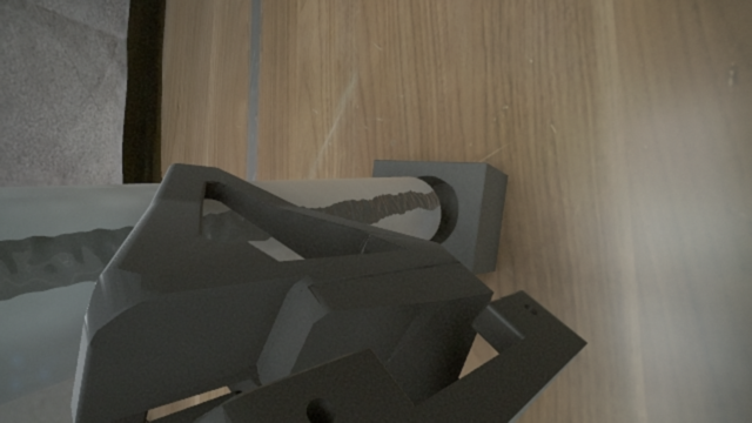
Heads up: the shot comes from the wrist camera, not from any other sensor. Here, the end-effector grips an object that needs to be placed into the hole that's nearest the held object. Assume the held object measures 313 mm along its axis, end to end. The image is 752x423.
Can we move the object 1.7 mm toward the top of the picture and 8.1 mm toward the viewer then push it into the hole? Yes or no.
No. Tilt the object's tail end 9.8 deg toward the top of the picture and 3.0 deg away from the viewer, pivoting on its leading end. Then make that move, and push it straight in.
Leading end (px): (408, 212)
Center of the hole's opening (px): (423, 212)
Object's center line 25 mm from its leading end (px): (388, 216)
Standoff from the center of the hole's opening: 4.7 mm
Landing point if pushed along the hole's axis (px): (412, 212)
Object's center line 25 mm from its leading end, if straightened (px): (387, 208)
